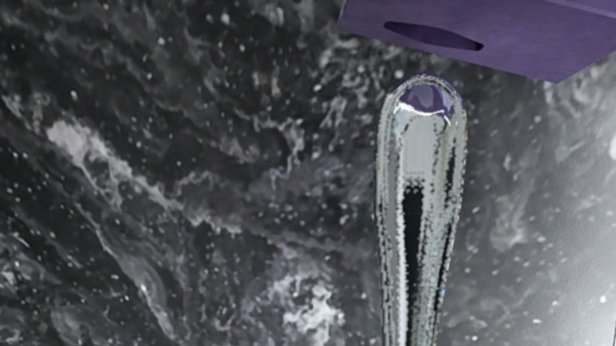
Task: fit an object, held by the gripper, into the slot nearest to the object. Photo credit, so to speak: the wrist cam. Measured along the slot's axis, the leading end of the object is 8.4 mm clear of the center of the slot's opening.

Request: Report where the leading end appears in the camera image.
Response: (424, 72)
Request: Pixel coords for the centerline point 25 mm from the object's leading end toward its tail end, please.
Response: (418, 189)
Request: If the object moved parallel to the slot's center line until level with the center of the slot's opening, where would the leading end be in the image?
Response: (433, 33)
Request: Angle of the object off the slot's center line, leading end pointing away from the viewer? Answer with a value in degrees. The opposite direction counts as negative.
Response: -2.6
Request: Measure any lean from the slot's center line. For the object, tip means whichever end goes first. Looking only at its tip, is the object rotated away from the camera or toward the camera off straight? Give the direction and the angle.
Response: Toward the camera, 2.6°
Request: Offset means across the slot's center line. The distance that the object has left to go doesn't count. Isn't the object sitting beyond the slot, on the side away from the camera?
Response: No
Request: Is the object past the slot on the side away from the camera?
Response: No
